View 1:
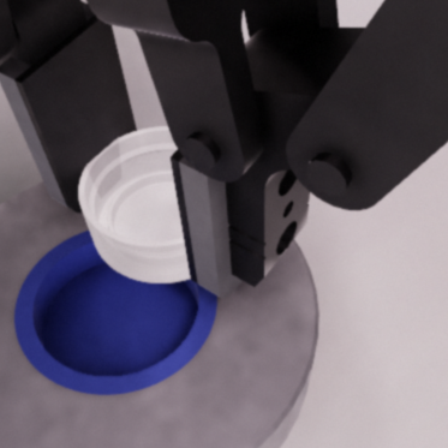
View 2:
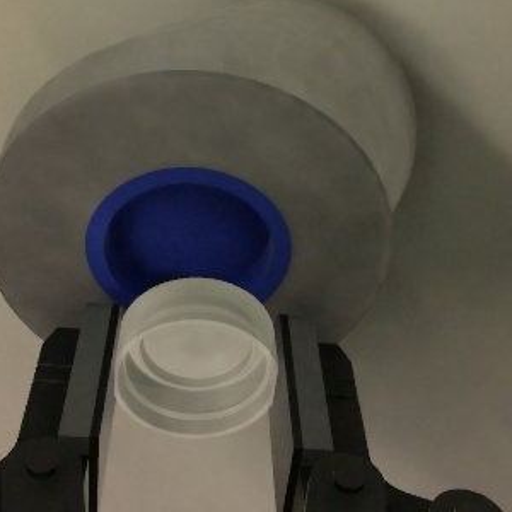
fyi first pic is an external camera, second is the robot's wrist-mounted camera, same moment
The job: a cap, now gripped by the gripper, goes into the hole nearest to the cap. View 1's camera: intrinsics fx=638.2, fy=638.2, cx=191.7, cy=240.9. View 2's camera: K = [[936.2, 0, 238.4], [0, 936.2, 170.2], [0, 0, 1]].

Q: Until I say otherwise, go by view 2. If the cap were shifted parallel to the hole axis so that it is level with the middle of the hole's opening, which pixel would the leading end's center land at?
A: (197,328)
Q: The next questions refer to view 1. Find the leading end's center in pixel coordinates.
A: (166,224)
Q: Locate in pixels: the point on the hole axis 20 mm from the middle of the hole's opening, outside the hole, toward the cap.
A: (100,236)
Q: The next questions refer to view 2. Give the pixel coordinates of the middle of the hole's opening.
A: (188,251)
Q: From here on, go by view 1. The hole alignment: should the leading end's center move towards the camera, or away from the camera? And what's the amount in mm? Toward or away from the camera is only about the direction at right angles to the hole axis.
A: Towards, 15.8 mm
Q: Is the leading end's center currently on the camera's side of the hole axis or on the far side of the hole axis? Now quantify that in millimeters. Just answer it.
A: Far side, 15.8 mm
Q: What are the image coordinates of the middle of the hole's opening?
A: (116,301)
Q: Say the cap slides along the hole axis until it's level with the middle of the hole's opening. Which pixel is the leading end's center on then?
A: (167,230)
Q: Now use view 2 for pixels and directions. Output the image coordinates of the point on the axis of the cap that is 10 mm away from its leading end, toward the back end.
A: (196,371)
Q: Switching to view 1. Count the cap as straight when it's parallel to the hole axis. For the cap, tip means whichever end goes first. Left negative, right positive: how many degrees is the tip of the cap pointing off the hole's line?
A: 1.5°
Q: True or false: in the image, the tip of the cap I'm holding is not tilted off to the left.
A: True
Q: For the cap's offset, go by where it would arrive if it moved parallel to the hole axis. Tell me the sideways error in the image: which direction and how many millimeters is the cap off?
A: Right, 12.8 mm
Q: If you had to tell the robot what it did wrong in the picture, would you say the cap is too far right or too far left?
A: I'd say it's too far right.
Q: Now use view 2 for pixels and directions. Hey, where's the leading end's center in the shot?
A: (196,335)
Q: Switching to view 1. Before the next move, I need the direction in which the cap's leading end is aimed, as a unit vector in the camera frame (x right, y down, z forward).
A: [0.07, 0.62, 0.78]
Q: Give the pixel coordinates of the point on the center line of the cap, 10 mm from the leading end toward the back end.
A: (161,191)
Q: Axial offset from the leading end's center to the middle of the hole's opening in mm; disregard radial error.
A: 2.0 mm
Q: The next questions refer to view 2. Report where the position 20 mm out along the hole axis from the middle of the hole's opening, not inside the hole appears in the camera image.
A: (183,325)
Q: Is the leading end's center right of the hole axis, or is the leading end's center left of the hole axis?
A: Right
